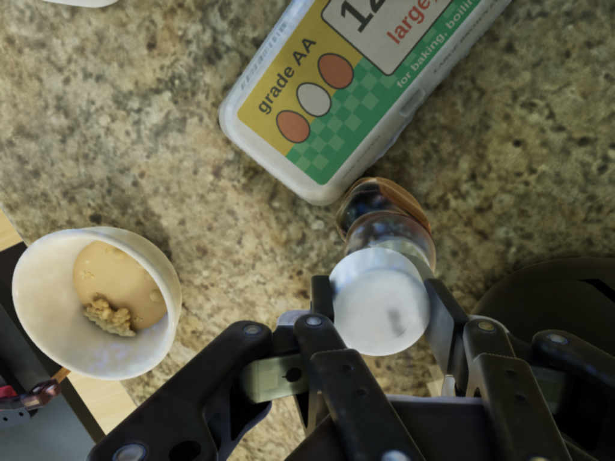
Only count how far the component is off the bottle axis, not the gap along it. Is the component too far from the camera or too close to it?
Too close to the camera, by 7.9 mm.

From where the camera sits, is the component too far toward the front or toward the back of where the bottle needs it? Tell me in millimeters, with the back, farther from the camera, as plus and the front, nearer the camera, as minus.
-7.9 mm

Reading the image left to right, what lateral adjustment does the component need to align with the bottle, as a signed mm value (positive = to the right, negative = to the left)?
+10.3 mm

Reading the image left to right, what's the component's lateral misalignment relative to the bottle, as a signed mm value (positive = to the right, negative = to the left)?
-10.3 mm

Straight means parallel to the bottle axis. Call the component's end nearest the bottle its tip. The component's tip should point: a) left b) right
b

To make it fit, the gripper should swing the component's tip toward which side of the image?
Right

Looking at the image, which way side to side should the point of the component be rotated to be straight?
Right
